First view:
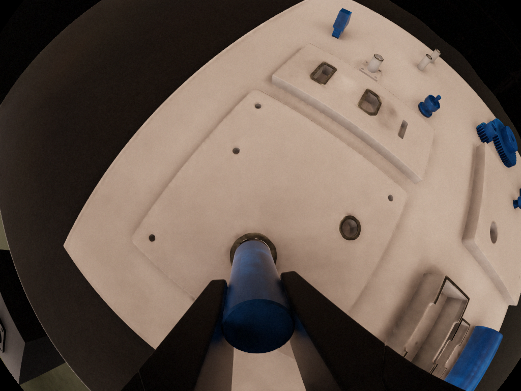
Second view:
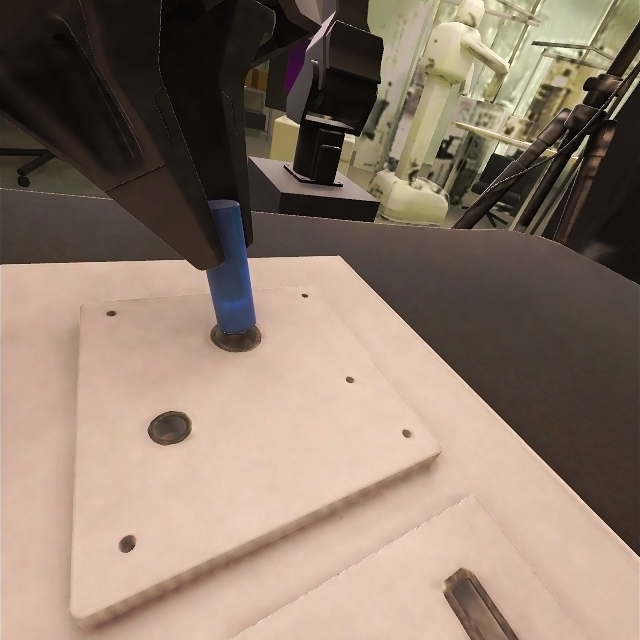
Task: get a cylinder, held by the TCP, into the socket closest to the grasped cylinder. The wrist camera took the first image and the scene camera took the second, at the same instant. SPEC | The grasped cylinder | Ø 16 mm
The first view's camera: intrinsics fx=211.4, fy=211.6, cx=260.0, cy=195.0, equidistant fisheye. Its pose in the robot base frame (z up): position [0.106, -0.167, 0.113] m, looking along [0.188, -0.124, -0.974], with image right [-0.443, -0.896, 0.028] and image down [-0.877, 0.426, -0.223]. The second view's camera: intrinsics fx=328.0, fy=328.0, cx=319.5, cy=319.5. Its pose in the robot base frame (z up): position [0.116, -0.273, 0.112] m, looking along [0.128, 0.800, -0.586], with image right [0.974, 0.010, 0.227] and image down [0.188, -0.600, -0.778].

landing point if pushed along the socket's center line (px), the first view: x=252, y=256
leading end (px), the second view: x=237, y=324
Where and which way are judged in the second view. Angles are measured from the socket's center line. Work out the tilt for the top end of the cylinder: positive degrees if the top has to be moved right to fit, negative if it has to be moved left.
+14°
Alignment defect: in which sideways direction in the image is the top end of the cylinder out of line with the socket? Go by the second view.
Left
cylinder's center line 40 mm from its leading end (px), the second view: x=220, y=230
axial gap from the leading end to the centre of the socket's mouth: 6 mm
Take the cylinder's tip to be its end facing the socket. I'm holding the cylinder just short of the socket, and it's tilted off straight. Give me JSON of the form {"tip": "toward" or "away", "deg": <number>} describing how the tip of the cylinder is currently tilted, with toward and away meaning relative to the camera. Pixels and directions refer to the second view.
{"tip": "toward", "deg": 7}
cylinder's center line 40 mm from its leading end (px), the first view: x=256, y=308
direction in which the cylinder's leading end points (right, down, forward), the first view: [-0.06, -0.04, 1.00]
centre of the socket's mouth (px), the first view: x=252, y=256
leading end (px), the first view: x=252, y=257
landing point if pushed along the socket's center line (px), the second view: x=236, y=334
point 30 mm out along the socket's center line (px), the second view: x=242, y=275
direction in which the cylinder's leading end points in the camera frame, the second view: [0.02, 0.85, 0.53]
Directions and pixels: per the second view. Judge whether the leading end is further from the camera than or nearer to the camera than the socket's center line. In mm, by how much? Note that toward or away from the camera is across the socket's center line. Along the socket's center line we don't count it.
0 mm
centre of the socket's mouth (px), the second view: x=236, y=334
